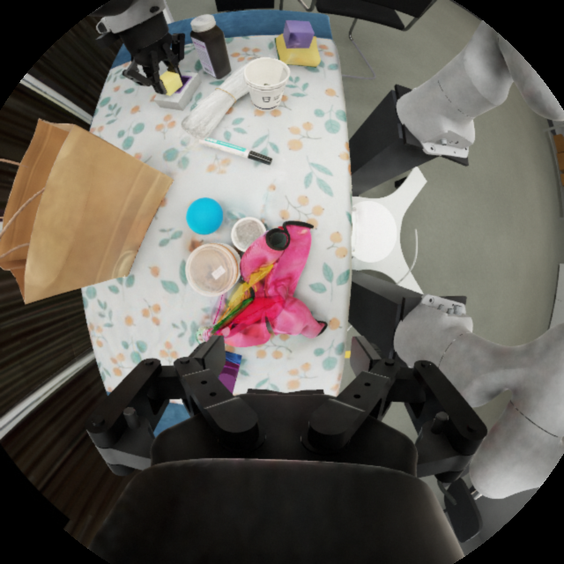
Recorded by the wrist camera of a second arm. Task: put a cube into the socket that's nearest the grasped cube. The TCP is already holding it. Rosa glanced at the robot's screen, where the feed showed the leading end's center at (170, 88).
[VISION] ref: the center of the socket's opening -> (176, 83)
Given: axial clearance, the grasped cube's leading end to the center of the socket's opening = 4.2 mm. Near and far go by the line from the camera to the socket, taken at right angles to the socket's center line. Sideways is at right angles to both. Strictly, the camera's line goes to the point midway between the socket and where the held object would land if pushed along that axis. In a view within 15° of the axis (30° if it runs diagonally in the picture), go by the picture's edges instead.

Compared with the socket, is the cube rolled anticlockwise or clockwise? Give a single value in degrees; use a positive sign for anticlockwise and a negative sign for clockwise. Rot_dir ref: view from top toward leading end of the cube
-10
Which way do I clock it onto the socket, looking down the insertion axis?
Counterclockwise
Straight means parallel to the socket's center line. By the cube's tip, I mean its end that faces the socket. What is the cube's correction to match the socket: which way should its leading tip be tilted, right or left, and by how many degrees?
Right, 9 degrees
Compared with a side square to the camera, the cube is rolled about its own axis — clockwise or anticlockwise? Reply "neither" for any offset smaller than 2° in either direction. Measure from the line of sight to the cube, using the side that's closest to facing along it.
anticlockwise
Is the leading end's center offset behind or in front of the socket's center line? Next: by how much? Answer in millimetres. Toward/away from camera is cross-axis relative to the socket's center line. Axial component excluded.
Hard to tell from this view: somewhere between 12.0 mm in front and 3.0 mm behind. I'd look again from closer, or from another side.
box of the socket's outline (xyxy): [163, 76, 189, 91]
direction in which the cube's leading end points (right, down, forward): [-0.14, 0.00, 0.99]
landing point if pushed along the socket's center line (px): (171, 89)
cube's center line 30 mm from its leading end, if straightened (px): (165, 80)
